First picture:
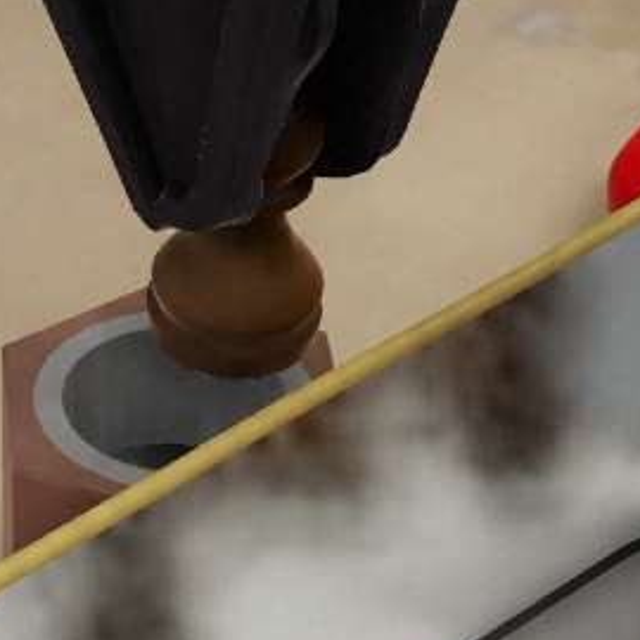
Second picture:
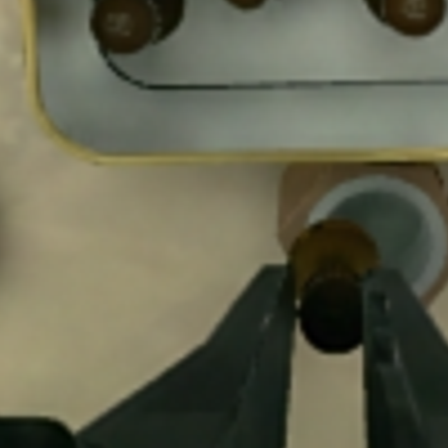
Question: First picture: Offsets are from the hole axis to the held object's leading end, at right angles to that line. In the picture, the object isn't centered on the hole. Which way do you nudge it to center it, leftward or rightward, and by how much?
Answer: Leftward, 4.9 mm
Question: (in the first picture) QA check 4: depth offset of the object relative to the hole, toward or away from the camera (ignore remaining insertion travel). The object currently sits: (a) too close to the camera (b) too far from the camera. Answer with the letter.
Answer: b
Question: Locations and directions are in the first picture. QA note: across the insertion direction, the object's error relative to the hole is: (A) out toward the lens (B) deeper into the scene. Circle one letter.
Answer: B
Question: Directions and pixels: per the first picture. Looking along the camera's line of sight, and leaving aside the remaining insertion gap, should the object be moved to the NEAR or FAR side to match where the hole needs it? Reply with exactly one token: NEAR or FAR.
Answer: NEAR
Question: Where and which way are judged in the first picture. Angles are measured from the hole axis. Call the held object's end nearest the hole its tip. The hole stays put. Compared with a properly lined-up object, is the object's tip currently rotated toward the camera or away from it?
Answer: The tip is rotated 2° away from the camera.
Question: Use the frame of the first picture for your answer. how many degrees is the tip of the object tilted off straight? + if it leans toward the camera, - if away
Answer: -2°
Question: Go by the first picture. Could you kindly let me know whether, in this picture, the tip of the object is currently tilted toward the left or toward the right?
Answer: The tip is tilted toward the left.
